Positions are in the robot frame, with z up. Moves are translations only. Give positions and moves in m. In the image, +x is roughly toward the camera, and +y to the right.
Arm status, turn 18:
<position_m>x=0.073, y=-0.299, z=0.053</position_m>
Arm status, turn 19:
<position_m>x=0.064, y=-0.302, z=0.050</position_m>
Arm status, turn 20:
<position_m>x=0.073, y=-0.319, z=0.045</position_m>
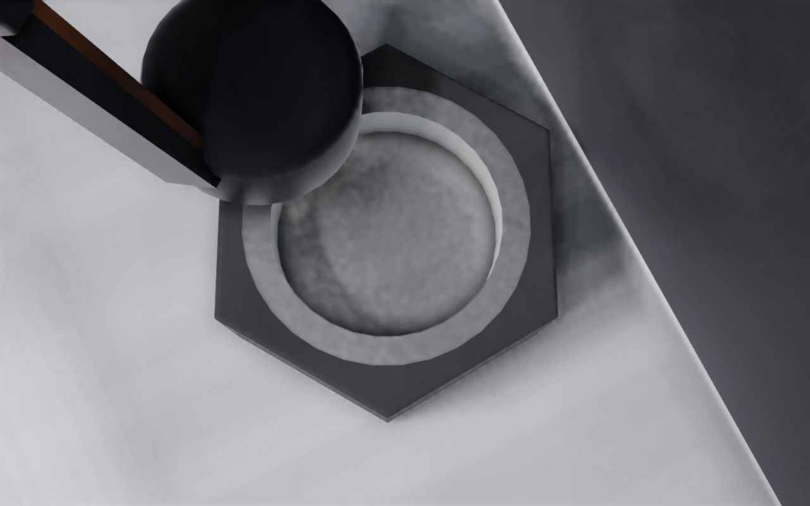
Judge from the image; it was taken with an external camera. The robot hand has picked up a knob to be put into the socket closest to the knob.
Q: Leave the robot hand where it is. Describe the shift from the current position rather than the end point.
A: x=0.000, y=0.000, z=0.000
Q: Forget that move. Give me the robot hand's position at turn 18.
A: x=0.073, y=-0.299, z=0.053
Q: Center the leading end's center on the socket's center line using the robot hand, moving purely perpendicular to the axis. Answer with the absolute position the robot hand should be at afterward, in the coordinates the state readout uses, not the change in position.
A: x=0.098, y=-0.294, z=0.045
